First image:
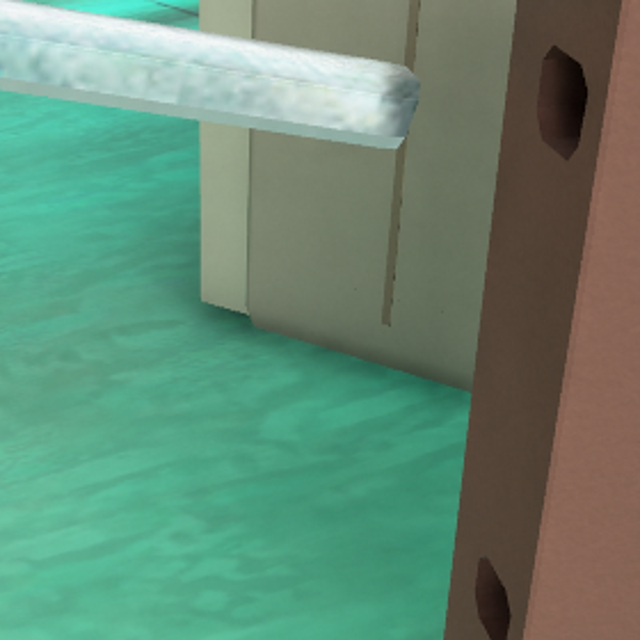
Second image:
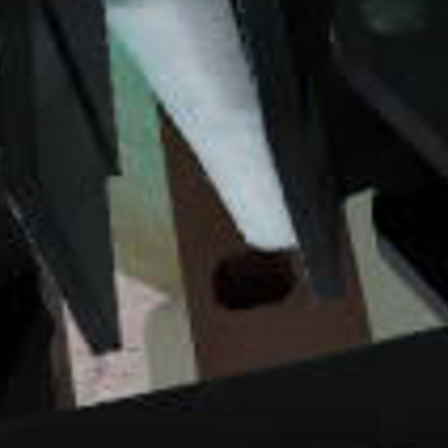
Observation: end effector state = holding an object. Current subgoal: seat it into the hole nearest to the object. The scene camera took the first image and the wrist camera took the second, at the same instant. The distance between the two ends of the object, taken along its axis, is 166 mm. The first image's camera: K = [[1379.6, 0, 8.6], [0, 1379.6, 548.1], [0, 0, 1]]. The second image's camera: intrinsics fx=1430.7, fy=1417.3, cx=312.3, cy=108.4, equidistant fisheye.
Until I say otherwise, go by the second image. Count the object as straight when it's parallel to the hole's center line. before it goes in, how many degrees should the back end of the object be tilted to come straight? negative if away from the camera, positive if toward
-14°
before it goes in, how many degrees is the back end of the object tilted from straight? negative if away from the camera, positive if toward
+14°
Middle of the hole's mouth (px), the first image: [560, 103]
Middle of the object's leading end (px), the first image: [401, 108]
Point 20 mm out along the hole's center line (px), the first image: [347, 122]
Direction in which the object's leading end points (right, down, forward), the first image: [0.99, 0.12, 0.12]
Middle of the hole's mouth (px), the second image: [252, 279]
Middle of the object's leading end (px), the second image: [283, 224]
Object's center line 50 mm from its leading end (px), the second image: [240, 130]
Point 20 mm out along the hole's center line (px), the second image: [229, 219]
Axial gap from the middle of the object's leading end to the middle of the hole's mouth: 13.1 mm
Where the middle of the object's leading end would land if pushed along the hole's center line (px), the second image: [295, 262]
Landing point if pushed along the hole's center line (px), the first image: [535, 96]
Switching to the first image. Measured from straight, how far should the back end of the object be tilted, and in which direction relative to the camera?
5°, away from the camera
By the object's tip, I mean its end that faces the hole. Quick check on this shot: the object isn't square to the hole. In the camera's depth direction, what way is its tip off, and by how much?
Away from the camera, 5°
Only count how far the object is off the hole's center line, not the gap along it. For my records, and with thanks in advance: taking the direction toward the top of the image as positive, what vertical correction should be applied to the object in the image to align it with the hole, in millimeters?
-0.9 mm
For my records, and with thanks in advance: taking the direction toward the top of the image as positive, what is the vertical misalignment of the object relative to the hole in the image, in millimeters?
+0.9 mm
